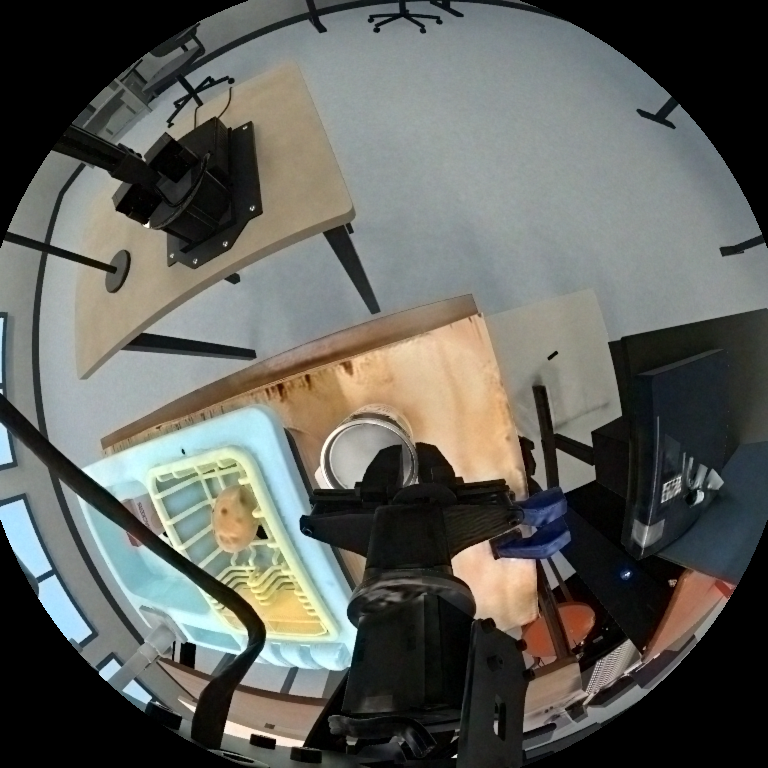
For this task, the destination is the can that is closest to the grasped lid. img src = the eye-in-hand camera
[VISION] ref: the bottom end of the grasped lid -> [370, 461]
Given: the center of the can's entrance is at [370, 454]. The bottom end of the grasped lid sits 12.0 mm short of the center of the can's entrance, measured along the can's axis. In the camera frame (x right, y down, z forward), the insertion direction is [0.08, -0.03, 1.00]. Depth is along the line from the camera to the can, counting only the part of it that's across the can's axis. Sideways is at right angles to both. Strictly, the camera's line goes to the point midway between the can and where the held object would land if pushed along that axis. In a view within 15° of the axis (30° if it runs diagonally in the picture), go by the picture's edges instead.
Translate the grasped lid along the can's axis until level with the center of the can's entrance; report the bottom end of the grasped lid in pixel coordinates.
[372, 456]
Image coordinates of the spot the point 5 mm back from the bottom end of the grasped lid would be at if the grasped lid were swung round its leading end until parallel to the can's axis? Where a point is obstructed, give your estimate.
[369, 463]
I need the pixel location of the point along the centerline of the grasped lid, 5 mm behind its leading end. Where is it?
[369, 464]
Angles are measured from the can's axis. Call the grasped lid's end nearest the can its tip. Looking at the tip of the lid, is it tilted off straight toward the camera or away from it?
Toward
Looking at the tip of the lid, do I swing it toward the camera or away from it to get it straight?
Away
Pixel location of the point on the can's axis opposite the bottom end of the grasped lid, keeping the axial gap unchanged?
[368, 459]
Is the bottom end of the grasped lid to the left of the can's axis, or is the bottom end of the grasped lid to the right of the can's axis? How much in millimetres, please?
1.8 mm right
